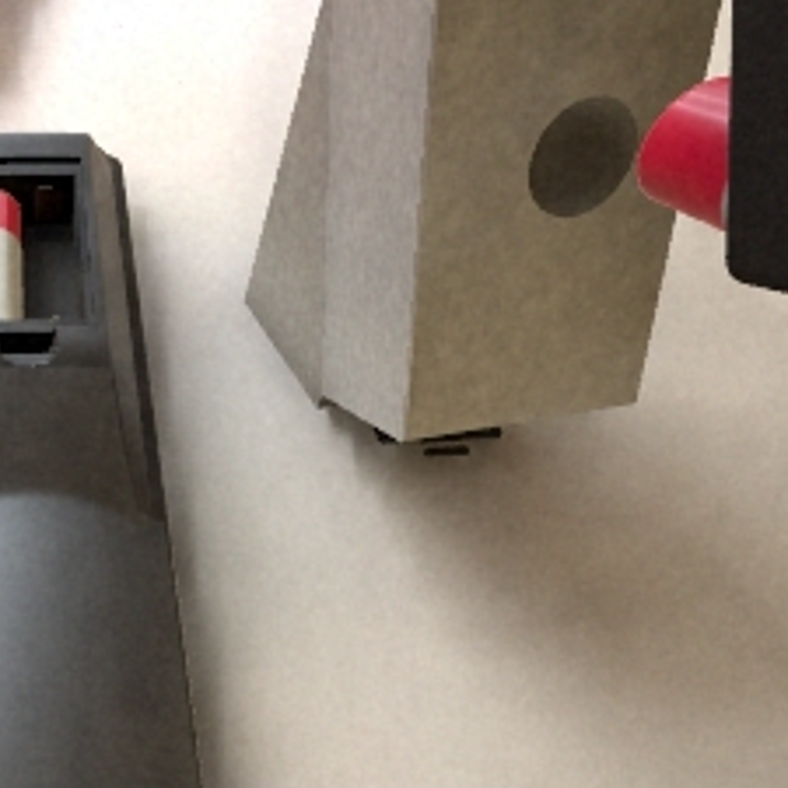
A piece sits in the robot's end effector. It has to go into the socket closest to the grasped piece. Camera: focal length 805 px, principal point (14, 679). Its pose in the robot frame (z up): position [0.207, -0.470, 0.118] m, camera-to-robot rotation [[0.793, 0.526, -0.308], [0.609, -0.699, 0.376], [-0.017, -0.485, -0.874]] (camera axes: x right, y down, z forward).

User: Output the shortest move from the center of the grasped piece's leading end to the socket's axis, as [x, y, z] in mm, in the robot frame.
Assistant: [8.8, 6.8, -0.2]
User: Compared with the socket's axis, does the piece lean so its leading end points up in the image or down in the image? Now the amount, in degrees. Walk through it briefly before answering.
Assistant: Leading end at (686, 139)
10 mm back along its center line: (755, 161)
If it were straight, that would be at (770, 130)
The difference has a component of 32.7 px down in the image
At about 14.3 px/mm, that's 32.7 / 14.3 = 2.3 mm
Its back end leans asin(2.3 / 10) = 13° that way, so its leading end points up in the image
So: 13 degrees up
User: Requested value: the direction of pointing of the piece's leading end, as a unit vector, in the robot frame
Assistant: [-0.59, 0.75, -0.30]
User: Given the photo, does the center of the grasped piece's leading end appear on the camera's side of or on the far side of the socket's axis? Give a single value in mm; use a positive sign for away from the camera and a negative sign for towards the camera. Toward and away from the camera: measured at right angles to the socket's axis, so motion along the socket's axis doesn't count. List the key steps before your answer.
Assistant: Leading end at (686, 139), socket at (582, 158)
Gap along the axis ≈ 34.9 mm
Pushed straight in, it lands at (499, 158)
Its miss has a component of 84.8 px towards the camera
Scale that way ≈ 7.62 px/mm
Offset = 84.8 / 7.62 = 11.1 mm
So: -11.1
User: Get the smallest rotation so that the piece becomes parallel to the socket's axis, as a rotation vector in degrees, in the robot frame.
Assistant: [-11, -8, 0]
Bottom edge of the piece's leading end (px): (662, 197)
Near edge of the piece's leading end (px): (633, 143)
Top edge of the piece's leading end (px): (713, 75)
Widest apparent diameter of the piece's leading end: 147 px
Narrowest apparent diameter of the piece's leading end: 85 px
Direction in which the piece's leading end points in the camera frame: [0.00, -0.69, 0.73]
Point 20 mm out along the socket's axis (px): (690, 148)
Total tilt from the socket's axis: 13 degrees
